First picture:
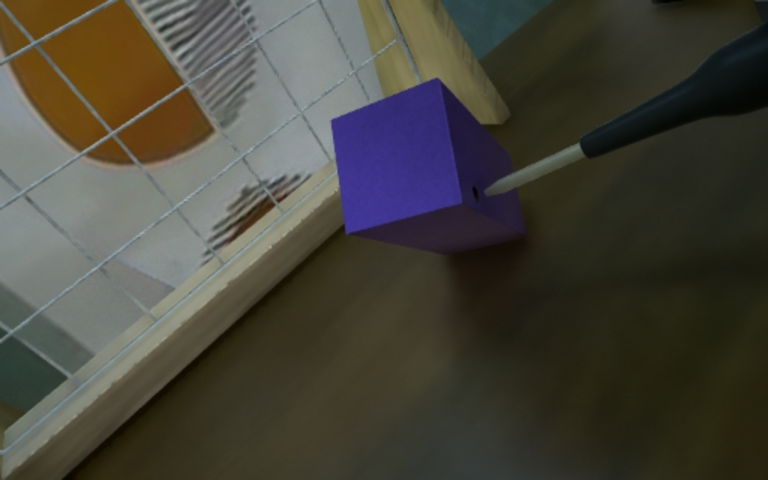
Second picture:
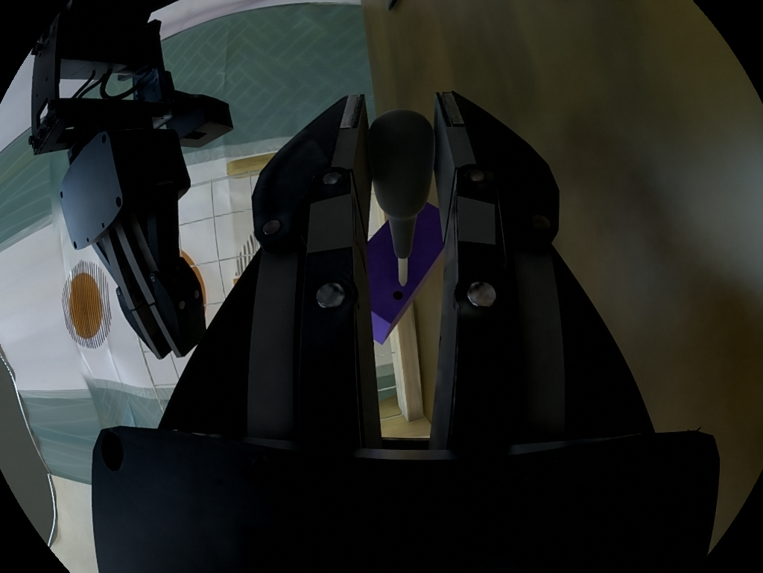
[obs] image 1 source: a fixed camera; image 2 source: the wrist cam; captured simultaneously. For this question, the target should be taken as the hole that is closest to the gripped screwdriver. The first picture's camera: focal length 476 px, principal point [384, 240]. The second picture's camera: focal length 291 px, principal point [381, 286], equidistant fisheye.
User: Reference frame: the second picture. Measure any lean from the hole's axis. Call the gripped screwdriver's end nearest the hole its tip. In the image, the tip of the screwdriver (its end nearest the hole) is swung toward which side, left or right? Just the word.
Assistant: right
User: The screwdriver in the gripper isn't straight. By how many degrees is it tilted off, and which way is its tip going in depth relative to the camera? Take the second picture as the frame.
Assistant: 5°, tip away from the camera
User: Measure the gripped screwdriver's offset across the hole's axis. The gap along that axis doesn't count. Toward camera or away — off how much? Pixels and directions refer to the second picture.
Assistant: 7.1 mm away from the camera.
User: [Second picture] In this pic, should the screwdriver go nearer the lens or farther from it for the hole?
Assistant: Nearer
